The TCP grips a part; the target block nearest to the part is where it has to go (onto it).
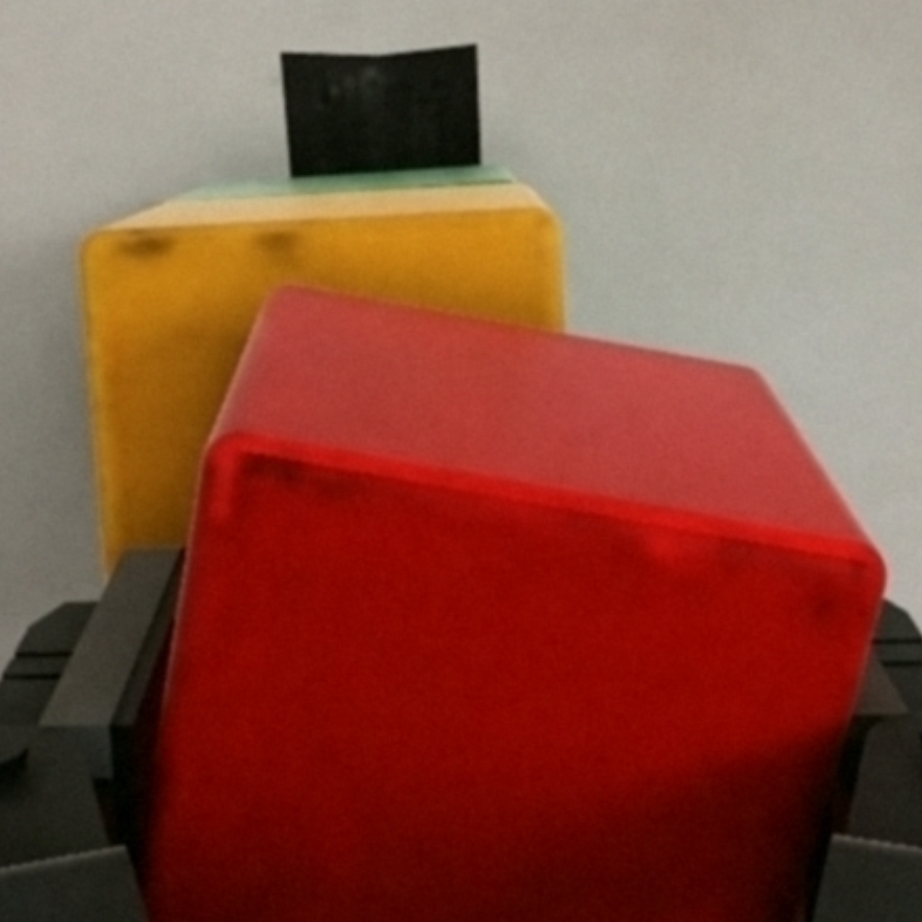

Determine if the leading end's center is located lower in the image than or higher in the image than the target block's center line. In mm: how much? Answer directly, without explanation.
Lower, 8.1 mm
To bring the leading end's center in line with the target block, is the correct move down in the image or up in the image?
Up
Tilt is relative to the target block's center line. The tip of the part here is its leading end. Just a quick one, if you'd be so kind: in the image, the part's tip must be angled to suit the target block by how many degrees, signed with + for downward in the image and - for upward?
+7°
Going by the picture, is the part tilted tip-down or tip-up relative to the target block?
tip-up
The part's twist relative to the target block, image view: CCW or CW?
CW
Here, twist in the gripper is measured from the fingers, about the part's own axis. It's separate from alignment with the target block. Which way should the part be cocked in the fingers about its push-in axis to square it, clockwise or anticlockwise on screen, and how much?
anticlockwise, 12°
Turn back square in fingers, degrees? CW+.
-12°
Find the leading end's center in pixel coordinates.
(472, 556)
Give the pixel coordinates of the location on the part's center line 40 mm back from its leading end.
(483, 766)
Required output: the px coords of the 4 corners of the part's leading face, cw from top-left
(272, 276), (766, 366), (656, 814), (195, 736)
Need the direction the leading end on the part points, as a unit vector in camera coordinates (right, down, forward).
[0.01, -0.26, 0.97]
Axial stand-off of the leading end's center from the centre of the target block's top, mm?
Hard to tell when looking along the axis: probably 0 to 8 mm. A side view would help.
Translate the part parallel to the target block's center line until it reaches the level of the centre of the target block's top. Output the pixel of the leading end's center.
(471, 542)
